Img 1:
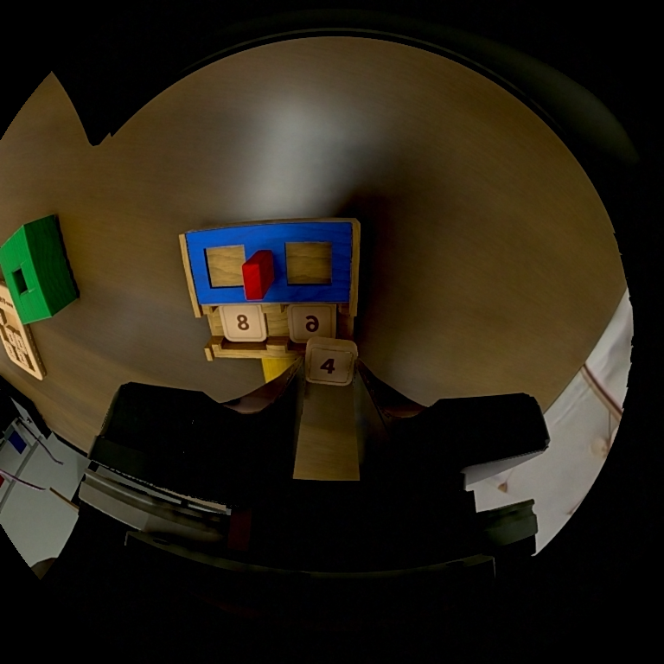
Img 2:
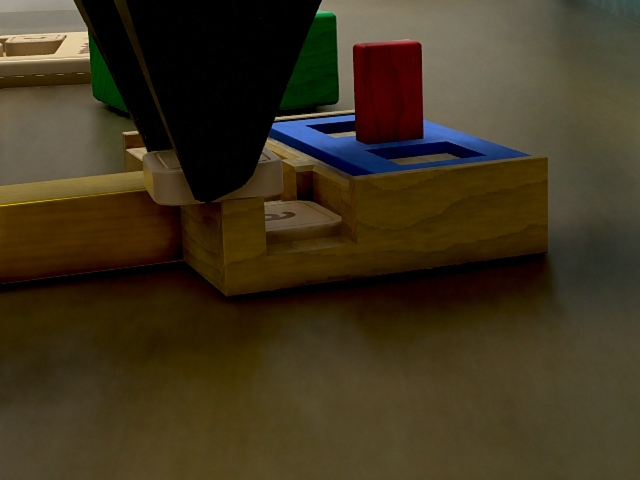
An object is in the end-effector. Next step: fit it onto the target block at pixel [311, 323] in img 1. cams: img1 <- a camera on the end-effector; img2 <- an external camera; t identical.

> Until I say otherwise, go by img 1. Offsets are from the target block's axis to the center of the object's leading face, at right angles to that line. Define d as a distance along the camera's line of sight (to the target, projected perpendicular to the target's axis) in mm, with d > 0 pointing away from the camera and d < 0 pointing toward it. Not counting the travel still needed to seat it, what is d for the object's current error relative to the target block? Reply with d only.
16.4

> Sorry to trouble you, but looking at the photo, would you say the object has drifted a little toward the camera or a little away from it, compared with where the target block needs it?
away

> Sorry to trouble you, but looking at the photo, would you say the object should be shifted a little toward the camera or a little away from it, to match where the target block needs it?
toward

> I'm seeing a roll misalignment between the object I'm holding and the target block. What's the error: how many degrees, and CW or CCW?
8° CW

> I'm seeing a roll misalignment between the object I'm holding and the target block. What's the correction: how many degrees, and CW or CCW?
8° CCW

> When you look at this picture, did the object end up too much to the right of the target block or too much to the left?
right

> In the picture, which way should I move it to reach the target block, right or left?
left
